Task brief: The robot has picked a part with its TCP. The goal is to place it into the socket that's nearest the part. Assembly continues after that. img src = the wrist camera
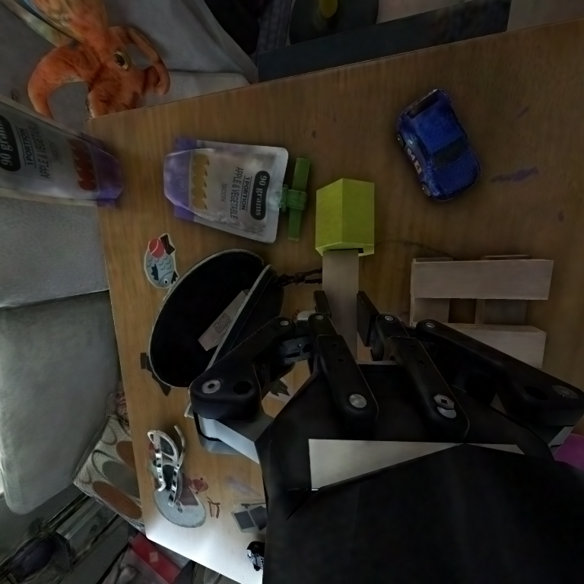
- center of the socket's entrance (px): (345, 251)
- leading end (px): (341, 252)
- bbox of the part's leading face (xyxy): [322, 249, 358, 255]
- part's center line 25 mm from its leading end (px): (340, 287)
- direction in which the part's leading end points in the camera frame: [0.02, -1.00, 0.06]
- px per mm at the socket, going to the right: 1.4
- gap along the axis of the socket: 1 mm
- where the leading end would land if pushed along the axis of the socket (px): (341, 250)
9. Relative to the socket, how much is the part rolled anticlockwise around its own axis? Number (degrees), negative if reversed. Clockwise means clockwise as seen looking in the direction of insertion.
-2
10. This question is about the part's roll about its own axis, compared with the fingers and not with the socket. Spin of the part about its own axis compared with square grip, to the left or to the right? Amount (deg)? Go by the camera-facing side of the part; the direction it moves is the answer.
left, 16°
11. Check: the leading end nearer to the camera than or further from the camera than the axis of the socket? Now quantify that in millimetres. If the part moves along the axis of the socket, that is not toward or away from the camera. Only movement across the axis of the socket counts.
Hard to tell from this view: somewhere between 8 mm nearer and 5 mm further. I'd look again from closer, or from another side.
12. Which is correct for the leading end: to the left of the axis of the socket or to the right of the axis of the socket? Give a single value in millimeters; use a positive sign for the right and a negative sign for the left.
-3
